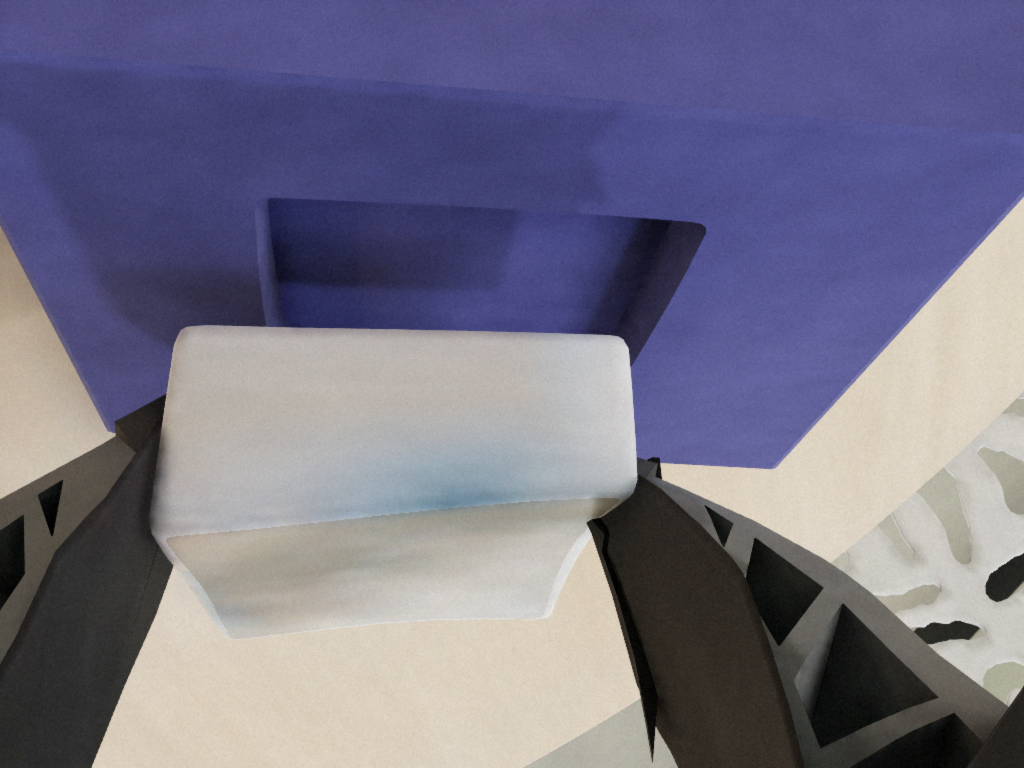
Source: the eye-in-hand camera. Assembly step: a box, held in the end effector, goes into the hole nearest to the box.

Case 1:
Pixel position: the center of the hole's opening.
(460, 330)

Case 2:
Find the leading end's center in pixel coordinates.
(401, 428)

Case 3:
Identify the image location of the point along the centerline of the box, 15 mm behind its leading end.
(397, 535)

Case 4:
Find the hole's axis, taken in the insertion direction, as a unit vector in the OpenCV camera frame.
[0.02, -0.92, 0.40]

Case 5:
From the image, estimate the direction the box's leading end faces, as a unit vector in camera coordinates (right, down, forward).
[0.00, -0.91, 0.41]

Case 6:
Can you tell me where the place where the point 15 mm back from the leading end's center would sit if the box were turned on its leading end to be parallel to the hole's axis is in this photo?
(395, 536)

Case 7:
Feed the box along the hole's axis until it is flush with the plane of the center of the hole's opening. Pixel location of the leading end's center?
(407, 326)

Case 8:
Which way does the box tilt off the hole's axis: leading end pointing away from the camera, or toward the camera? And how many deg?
1° away

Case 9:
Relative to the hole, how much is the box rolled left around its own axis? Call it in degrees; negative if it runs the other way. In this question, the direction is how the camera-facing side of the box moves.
1

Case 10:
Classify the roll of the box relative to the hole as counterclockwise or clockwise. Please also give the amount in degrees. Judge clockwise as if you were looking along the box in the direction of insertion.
1° counterclockwise

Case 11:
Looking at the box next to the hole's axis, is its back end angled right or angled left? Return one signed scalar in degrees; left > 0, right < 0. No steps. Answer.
-1

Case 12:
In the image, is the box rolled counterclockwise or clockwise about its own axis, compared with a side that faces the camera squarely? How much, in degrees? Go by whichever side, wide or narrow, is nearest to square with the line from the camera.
1° counterclockwise

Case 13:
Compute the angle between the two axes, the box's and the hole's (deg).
1
